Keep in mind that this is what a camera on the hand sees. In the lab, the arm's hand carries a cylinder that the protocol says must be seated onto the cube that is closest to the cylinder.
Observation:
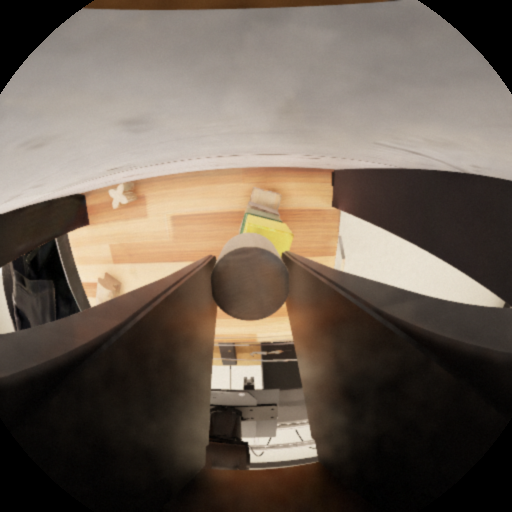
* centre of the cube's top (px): (264, 251)
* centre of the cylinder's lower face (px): (249, 261)
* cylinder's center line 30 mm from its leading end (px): (250, 286)
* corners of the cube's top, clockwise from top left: (246, 222), (294, 234), (280, 278), (235, 268)
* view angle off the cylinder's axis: 17°
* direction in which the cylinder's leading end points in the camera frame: [-0.04, -0.26, 0.96]
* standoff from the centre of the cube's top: 24 mm
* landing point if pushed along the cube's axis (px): (249, 246)
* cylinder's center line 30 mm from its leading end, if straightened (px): (248, 294)
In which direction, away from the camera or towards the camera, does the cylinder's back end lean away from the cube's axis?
towards
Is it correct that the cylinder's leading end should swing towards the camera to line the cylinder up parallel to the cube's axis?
yes
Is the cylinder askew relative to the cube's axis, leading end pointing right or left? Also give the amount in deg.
left, 2°
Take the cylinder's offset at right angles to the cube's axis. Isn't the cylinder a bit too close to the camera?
Yes
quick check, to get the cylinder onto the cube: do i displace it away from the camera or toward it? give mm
away from the camera, 4 mm
